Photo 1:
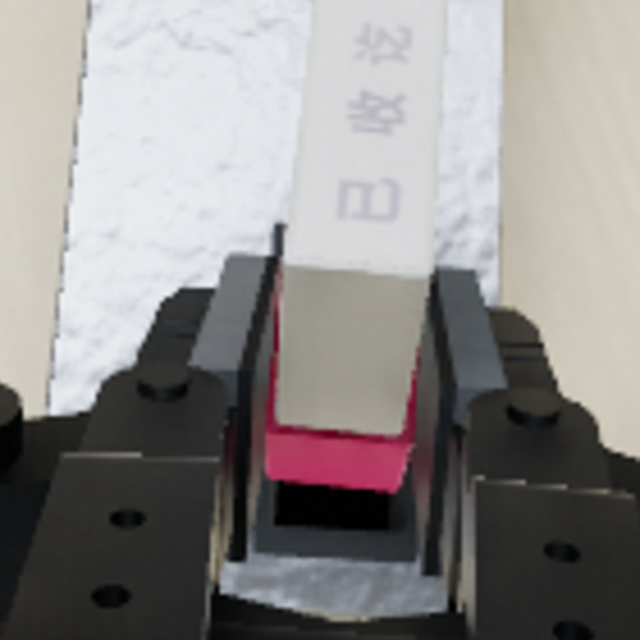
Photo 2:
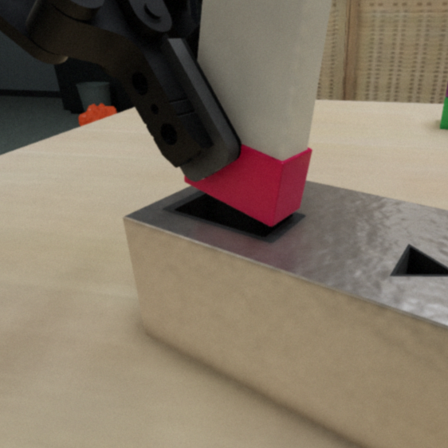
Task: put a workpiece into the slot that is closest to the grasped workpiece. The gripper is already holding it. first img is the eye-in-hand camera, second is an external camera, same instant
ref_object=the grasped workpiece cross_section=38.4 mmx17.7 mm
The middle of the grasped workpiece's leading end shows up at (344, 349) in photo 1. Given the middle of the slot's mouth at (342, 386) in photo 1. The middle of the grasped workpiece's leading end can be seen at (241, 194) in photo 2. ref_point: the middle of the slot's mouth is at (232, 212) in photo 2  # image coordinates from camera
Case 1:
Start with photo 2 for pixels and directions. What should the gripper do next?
Swing the workpiece's back end 8° to the left and 7° away from the viewer, pivoting on its lower end. Twist it 3° anticlockwise, as seen from its back end. Shift the workpiece 3.3 mm to the left and 2.4 mm away from the viewer. Then guide it straight in.
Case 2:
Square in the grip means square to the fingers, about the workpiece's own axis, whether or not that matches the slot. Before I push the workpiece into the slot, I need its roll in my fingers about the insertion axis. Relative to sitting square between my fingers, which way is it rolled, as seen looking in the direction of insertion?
Clockwise
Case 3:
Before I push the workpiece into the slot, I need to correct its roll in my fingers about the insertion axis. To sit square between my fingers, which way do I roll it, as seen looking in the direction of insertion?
Counterclockwise
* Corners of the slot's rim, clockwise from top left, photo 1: (283, 248), (414, 255), (405, 533), (267, 525)
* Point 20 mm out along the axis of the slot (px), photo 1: (346, 365)
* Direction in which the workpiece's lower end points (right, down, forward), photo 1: [0.00, 0.44, 0.90]
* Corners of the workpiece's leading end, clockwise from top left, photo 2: (183, 181), (217, 167), (300, 207), (271, 227)
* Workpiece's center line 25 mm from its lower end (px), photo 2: (249, 126)
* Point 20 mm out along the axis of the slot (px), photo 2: (229, 159)
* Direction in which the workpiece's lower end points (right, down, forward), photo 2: [-0.16, 0.85, 0.51]
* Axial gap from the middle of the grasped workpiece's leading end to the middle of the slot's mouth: 7.7 mm
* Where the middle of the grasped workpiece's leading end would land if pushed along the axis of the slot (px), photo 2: (242, 214)
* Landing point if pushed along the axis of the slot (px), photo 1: (342, 358)
